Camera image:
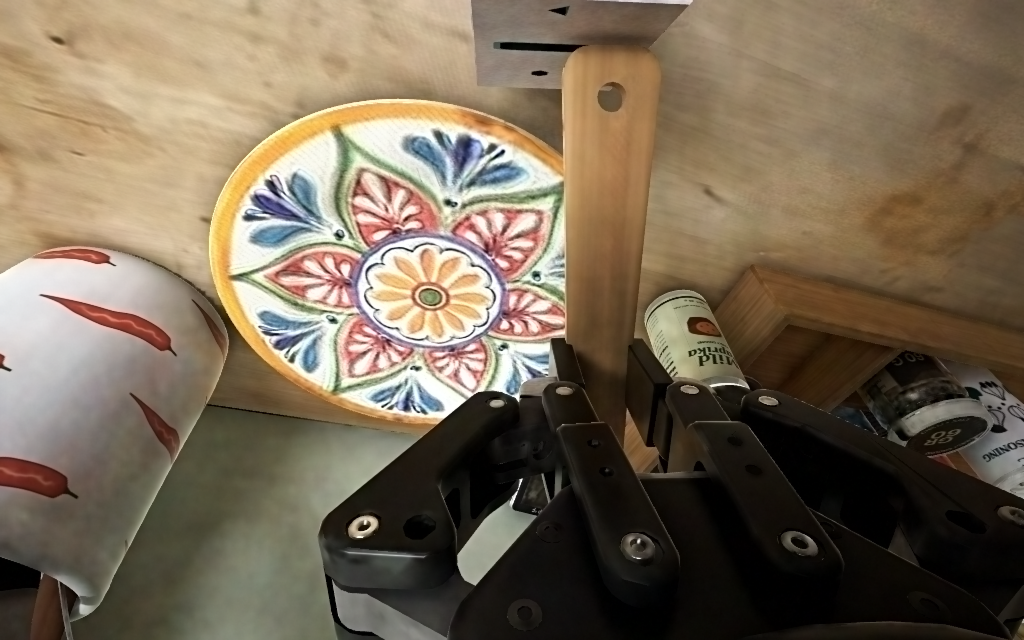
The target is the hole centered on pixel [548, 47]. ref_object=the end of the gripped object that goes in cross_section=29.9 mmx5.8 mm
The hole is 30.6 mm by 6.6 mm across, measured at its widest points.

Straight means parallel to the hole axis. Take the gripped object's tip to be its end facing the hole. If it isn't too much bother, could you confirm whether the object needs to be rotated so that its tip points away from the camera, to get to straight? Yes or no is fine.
Yes
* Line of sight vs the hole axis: 72.1°
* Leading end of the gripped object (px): [612, 47]
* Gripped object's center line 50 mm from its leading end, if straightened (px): [602, 216]

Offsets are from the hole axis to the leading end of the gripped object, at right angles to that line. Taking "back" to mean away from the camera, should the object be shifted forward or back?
back
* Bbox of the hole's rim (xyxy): [500, 42, 597, 52]
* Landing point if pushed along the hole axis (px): [613, 40]
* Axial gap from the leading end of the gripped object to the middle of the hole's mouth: 2.1 mm
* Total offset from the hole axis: 20.4 mm
